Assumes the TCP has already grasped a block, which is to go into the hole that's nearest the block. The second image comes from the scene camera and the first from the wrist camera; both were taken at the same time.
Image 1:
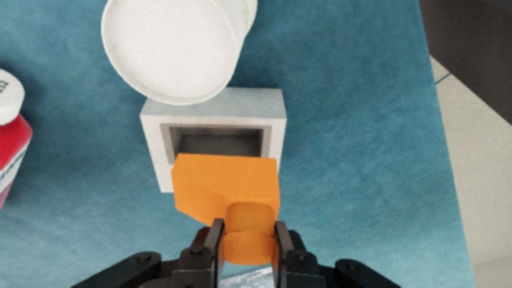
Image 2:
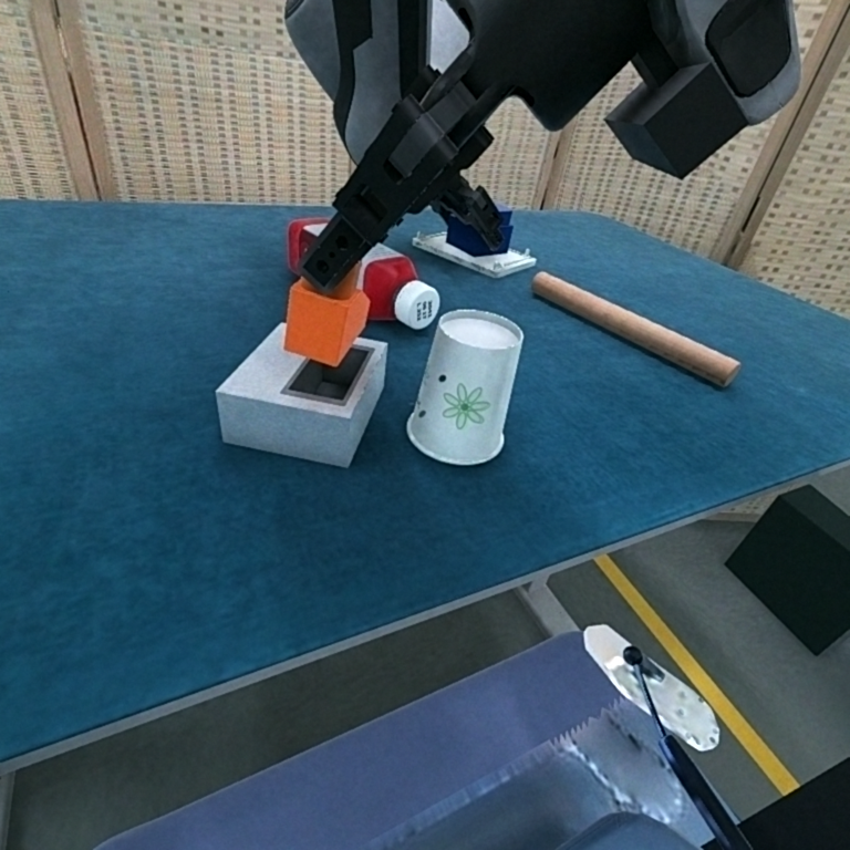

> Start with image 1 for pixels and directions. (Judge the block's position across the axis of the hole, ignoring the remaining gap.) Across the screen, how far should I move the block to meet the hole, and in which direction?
8.7 mm to the left
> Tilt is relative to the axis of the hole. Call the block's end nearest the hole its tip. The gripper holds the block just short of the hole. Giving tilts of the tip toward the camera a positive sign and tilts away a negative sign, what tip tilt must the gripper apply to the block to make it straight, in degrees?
+8°
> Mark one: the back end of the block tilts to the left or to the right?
left
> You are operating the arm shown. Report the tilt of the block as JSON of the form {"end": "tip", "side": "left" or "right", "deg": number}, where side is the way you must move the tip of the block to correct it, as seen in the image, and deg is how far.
{"end": "tip", "side": "left", "deg": 3}
